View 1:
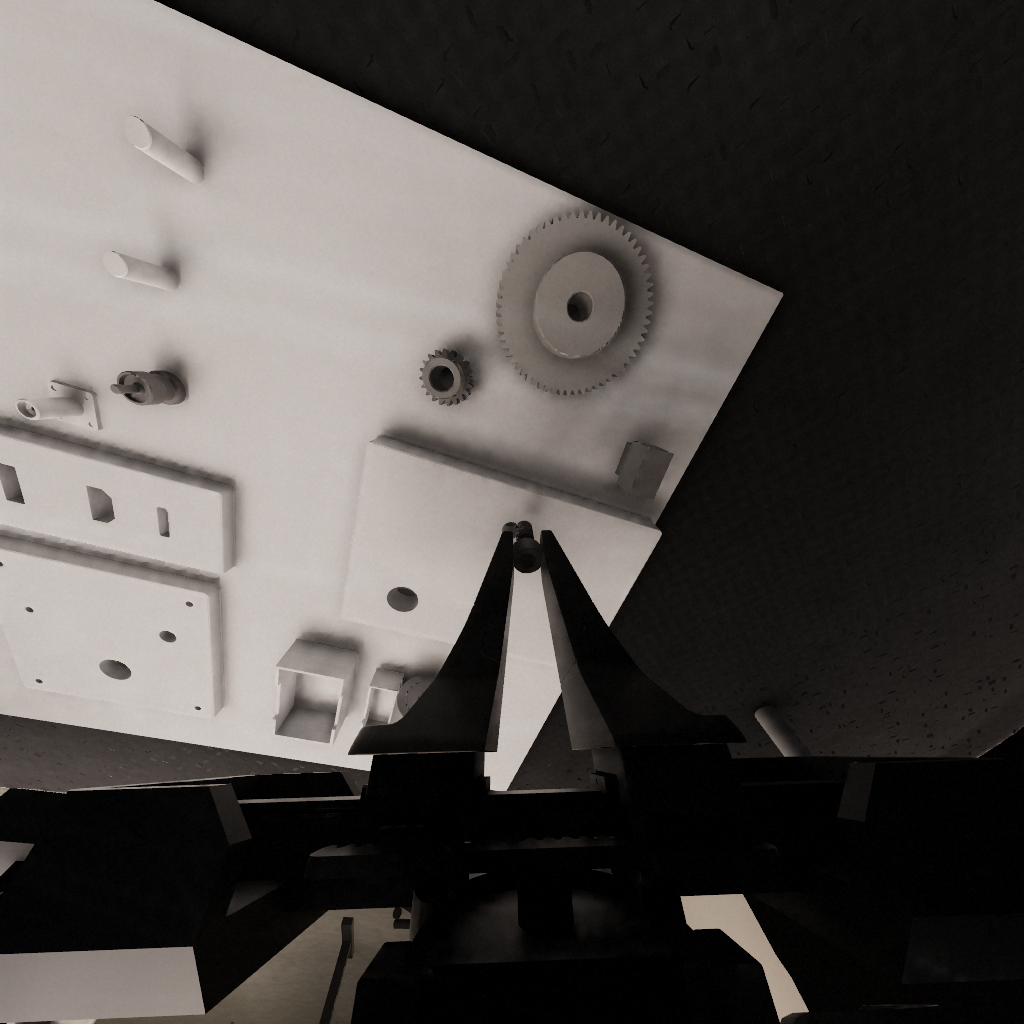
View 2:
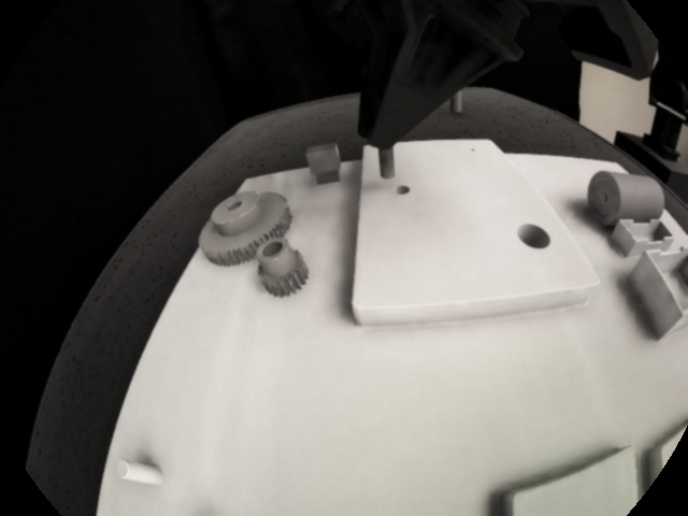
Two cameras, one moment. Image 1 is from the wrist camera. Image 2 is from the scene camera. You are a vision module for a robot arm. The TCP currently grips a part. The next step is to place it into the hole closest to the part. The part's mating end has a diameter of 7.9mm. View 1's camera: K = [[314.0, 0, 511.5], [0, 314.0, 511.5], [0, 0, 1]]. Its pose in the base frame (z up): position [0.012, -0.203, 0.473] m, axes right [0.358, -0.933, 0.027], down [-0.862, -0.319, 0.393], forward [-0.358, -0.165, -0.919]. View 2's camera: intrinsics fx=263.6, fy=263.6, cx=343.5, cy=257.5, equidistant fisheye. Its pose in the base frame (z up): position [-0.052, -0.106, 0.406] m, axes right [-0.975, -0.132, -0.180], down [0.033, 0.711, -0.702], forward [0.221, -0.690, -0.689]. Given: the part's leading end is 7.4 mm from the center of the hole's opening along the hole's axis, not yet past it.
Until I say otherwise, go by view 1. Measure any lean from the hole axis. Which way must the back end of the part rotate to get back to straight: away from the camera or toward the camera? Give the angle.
Toward the camera, 2°
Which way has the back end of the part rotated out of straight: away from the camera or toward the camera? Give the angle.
Away from the camera, 2°
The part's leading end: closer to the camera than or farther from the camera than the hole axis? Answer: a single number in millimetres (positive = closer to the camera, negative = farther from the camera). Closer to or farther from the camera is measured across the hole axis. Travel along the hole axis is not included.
+4.7
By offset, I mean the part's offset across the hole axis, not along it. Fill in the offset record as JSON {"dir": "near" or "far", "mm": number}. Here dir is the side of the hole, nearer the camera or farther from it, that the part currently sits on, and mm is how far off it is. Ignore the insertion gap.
{"dir": "near", "mm": 4.7}
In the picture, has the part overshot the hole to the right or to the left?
It has overshot to the right.
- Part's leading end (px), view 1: (523, 527)
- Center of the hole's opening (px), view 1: (511, 530)
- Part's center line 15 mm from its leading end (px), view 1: (525, 543)
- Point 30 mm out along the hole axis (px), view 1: (512, 562)
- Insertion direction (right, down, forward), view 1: [-0.03, -0.39, 0.92]
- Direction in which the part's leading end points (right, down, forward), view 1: [-0.02, -0.42, 0.91]
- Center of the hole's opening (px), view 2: (401, 189)
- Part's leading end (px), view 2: (387, 175)
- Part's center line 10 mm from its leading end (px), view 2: (386, 159)
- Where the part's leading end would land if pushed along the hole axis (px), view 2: (388, 187)
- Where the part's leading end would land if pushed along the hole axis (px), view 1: (522, 520)
